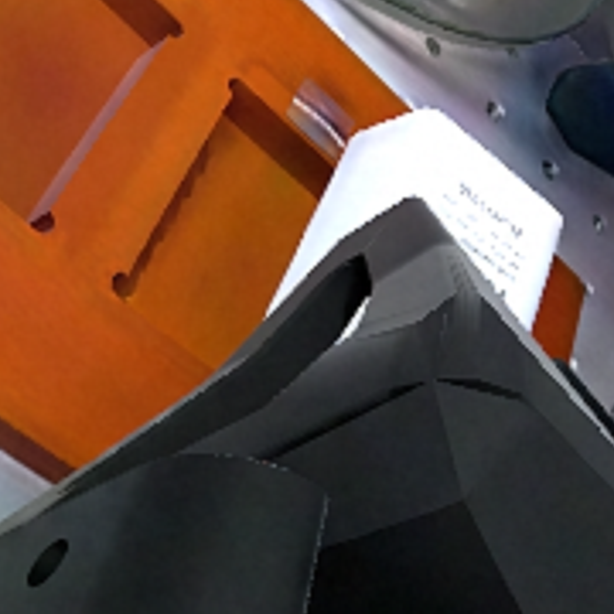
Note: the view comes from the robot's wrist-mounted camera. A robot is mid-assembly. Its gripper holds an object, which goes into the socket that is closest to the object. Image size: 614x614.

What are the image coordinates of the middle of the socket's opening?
(260, 244)

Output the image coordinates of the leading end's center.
(368, 303)

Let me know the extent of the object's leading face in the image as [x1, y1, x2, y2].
[230, 134, 479, 473]

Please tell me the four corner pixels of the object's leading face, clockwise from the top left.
(347, 134), (479, 238), (390, 473), (230, 381)

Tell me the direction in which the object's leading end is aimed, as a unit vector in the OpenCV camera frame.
[-0.62, 0.23, 0.75]

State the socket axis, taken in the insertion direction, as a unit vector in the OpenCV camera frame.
[-0.70, 0.33, 0.63]

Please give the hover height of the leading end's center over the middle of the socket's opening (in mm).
11.3 mm

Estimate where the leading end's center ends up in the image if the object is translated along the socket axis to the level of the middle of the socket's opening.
(323, 316)

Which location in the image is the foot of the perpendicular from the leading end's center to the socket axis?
(303, 228)

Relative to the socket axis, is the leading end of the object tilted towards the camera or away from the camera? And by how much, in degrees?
Away, 8.6°

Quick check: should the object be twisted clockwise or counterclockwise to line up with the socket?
clockwise

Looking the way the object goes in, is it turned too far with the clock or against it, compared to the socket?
Against it

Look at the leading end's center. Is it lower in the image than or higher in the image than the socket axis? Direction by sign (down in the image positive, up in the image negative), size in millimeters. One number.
14.6

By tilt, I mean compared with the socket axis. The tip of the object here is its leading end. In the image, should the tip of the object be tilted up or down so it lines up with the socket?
down

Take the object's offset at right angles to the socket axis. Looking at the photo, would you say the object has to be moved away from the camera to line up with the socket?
No

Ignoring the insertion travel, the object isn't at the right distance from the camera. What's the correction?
Bring it closer to the camera.

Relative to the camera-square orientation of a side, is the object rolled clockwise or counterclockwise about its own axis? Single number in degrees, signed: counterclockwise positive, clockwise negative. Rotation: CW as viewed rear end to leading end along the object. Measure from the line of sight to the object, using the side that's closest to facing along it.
-35.2

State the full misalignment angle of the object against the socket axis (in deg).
9.8°
